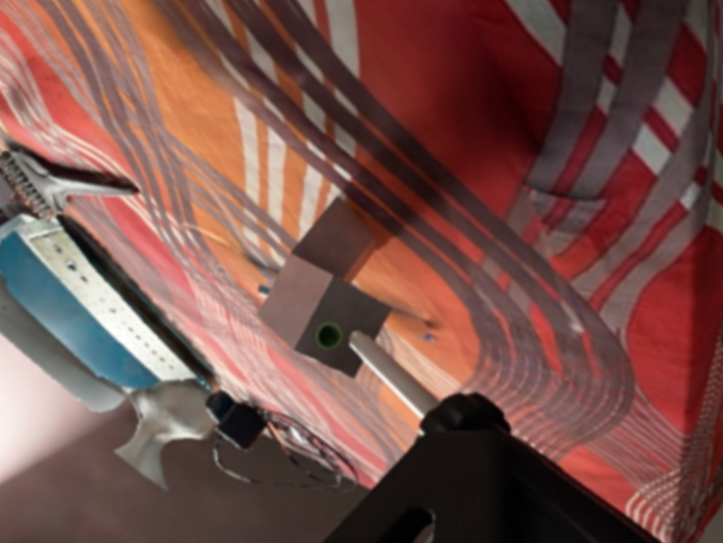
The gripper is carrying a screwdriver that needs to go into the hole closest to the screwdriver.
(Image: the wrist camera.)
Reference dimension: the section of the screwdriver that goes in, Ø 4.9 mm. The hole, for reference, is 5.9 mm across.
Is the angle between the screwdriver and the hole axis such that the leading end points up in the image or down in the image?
up

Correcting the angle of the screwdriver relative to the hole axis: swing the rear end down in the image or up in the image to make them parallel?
up

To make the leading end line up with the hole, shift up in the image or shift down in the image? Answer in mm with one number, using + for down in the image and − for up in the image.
+3.7
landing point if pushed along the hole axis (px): (334, 321)
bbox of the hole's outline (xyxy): [318, 324, 339, 347]
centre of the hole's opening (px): (329, 336)
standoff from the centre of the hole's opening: 12.5 mm

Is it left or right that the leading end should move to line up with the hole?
left

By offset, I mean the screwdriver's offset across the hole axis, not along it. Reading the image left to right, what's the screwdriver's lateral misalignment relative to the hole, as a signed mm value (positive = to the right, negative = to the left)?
+1.7 mm
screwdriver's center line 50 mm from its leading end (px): (466, 444)
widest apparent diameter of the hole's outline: 23 px
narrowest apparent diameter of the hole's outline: 21 px
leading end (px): (353, 334)
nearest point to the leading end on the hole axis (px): (346, 349)
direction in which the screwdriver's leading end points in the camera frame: [-0.47, -0.32, 0.82]
